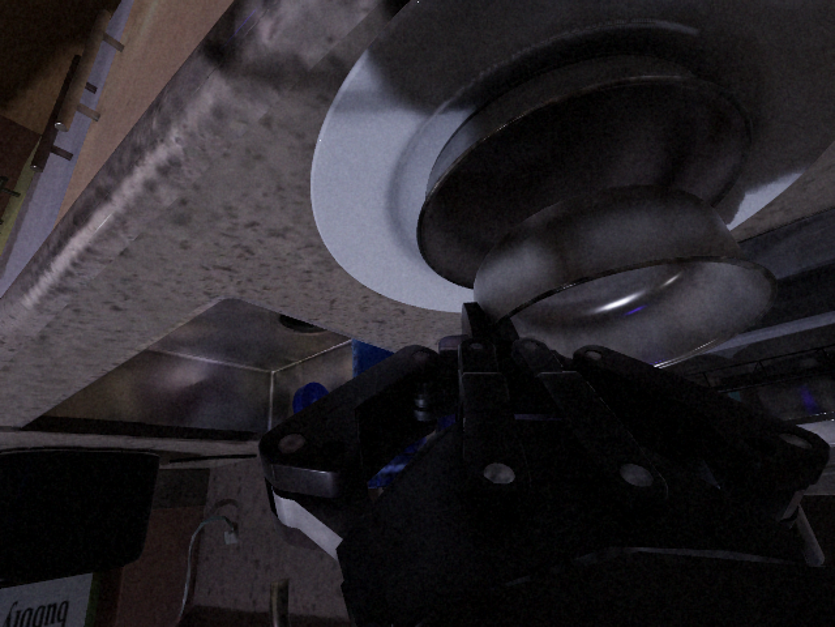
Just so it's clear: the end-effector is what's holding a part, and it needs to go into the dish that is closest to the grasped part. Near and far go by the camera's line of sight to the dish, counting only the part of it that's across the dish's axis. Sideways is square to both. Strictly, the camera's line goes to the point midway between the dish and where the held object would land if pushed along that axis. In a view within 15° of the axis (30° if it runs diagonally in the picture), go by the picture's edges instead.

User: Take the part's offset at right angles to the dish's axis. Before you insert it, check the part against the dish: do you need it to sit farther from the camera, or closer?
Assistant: Closer

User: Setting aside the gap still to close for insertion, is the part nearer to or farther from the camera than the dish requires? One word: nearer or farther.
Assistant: farther

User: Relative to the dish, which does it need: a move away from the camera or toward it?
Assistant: toward

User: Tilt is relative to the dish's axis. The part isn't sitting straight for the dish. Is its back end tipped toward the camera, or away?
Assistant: Toward

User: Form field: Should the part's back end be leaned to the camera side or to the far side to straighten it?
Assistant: The back end should be leaned 5° to the far side.

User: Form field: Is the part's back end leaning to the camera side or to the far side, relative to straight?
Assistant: The back end leans 5° to the camera side.
